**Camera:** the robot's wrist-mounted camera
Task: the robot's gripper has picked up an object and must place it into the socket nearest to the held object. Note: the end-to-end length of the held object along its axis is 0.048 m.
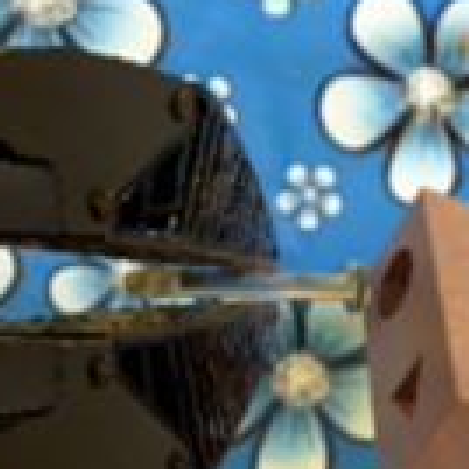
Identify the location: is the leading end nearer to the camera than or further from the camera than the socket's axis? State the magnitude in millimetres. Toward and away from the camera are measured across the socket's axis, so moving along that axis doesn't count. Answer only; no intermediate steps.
further, 8 mm
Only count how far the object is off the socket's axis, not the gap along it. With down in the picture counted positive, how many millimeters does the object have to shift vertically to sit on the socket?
-3 mm
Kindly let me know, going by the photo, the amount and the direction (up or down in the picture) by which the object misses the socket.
Down, 3 mm
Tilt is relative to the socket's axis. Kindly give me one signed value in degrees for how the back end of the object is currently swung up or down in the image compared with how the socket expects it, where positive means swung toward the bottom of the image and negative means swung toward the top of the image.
+15°
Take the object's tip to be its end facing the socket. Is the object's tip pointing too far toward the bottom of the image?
No
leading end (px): (366, 287)
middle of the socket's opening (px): (394, 283)
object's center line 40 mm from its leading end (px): (169, 283)
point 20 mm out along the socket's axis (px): (304, 254)
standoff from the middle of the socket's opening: 3 mm
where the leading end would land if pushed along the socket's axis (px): (378, 291)
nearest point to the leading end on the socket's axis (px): (381, 279)
